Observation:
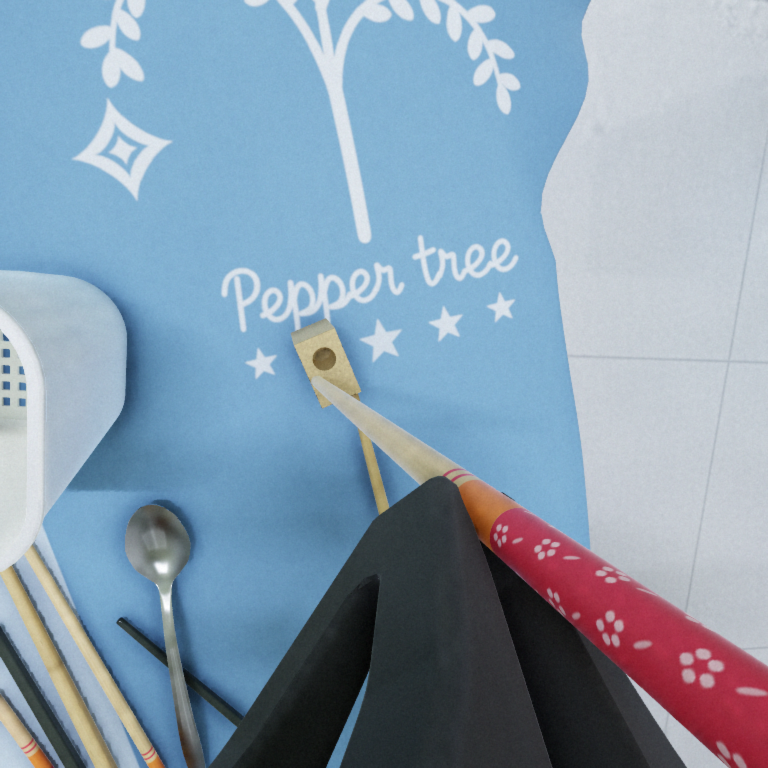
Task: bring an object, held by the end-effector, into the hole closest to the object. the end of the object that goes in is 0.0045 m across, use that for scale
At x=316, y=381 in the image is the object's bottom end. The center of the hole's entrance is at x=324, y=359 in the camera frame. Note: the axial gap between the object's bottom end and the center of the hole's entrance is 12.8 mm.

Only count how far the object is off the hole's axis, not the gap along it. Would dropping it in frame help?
No
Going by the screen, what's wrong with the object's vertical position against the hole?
It's low
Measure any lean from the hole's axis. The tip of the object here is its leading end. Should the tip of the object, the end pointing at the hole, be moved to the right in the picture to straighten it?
Yes
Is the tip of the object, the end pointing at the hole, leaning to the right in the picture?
No
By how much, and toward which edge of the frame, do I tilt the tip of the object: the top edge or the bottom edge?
6° toward the top edge
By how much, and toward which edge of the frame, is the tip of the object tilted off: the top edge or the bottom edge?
6° toward the bottom edge
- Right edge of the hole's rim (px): x=336, y=358
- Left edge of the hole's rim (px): x=312, y=359
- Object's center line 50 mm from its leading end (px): x=339, y=398
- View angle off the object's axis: 9°
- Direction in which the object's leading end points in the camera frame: [-0.24, -0.11, 0.97]
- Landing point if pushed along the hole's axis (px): x=314, y=374
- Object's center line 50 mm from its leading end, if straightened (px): x=329, y=415
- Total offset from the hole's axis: 7 mm
